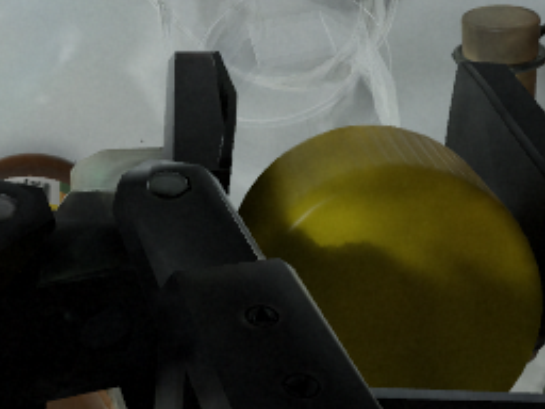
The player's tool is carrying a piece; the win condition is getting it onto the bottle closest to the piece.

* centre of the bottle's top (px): (309, 133)
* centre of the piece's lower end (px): (364, 257)
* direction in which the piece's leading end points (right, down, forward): [-0.03, -0.18, 0.98]
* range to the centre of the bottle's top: 17.4 cm
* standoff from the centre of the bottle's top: 31 mm
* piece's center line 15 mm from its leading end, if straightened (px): (391, 336)
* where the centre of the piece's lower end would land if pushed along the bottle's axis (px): (321, 134)
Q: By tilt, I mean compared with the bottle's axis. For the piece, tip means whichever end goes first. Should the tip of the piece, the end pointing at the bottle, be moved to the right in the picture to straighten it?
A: Yes
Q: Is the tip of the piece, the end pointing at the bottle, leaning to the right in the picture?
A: No
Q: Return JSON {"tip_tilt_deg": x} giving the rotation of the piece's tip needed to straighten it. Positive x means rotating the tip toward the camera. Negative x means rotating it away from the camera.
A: {"tip_tilt_deg": 13}
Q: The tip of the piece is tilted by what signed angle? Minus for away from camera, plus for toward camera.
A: -13°
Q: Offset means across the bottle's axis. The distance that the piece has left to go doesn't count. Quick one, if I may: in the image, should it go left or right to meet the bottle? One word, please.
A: left
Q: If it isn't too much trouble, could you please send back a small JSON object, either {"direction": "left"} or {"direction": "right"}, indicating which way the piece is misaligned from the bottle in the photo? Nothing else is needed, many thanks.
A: {"direction": "right"}
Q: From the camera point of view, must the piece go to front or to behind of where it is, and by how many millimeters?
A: To front, 1 mm
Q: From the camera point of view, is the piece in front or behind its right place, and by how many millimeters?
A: Behind, 1 mm
